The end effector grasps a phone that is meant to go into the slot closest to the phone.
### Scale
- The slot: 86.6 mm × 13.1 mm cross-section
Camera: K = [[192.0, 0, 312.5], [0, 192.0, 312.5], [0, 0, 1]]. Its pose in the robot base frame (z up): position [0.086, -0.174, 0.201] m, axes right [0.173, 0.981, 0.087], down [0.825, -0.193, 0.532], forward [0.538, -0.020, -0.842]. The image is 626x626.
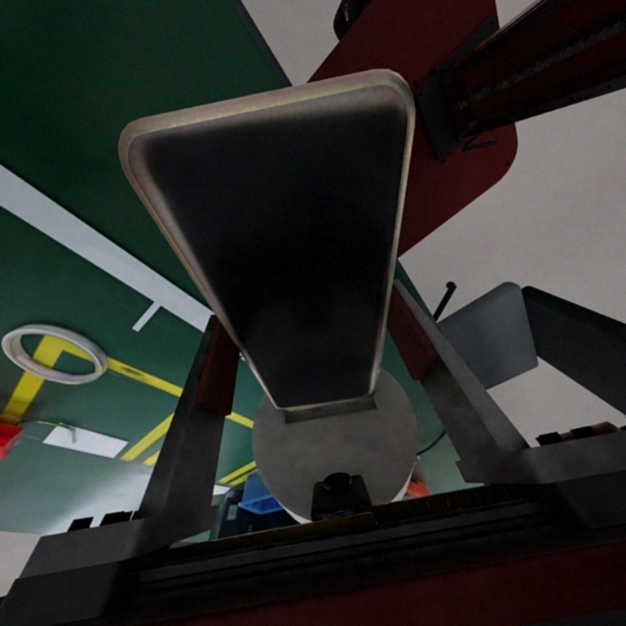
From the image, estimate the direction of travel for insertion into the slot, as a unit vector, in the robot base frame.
[1.00, 0.00, 0.00]
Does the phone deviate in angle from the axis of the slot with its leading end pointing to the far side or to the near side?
Far side
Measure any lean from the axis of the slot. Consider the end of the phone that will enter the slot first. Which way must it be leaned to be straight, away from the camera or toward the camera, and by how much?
Toward the camera, 8°
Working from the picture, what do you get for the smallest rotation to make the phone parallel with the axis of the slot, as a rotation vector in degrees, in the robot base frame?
[0, -8, 1]
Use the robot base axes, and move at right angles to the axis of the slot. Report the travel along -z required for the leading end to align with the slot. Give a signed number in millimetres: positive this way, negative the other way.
-1.5
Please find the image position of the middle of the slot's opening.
[329, 409]
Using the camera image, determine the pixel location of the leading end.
[326, 400]
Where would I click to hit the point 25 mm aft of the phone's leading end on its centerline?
[323, 385]
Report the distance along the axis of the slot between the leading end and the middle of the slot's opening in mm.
12.0 mm
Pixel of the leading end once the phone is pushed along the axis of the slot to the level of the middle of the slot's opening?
[328, 407]
